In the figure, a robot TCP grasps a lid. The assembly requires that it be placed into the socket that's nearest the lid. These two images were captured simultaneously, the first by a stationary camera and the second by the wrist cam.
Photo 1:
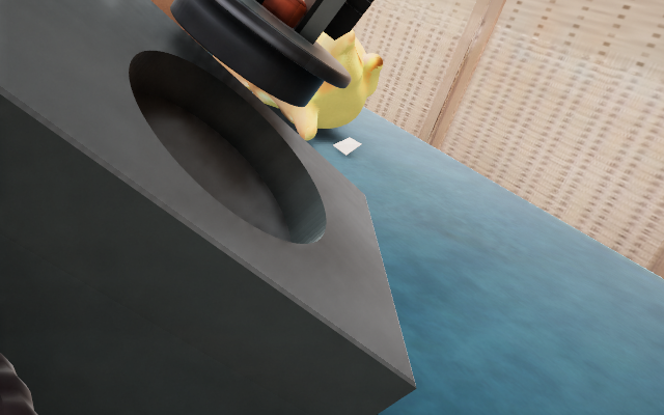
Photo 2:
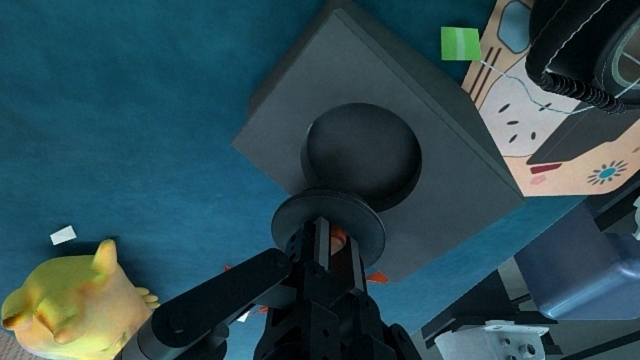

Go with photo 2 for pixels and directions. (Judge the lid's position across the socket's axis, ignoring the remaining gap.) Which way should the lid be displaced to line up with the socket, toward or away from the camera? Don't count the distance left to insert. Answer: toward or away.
toward
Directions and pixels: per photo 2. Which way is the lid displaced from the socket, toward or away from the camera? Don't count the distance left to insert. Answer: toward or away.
away
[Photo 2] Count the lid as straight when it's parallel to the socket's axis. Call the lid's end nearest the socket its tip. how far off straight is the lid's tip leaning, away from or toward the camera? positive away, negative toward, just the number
-8°
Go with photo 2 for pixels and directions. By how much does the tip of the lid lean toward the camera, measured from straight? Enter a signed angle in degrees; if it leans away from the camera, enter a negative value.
8°
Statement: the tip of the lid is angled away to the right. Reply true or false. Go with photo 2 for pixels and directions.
false
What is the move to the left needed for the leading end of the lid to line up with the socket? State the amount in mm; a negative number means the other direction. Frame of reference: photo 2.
-5.1
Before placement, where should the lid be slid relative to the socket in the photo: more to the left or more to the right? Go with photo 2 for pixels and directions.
It should be slid more to the right.
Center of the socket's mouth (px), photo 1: [240, 144]
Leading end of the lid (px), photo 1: [242, 57]
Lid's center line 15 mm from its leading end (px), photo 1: [269, 16]
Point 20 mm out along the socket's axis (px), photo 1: [292, 92]
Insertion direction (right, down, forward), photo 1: [-0.72, 0.62, 0.31]
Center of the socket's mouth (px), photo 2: [358, 162]
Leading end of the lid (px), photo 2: [330, 218]
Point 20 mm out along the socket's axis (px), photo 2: [353, 179]
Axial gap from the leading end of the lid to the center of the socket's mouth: 9.5 mm
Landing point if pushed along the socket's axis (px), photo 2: [333, 210]
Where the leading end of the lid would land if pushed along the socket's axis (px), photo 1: [222, 79]
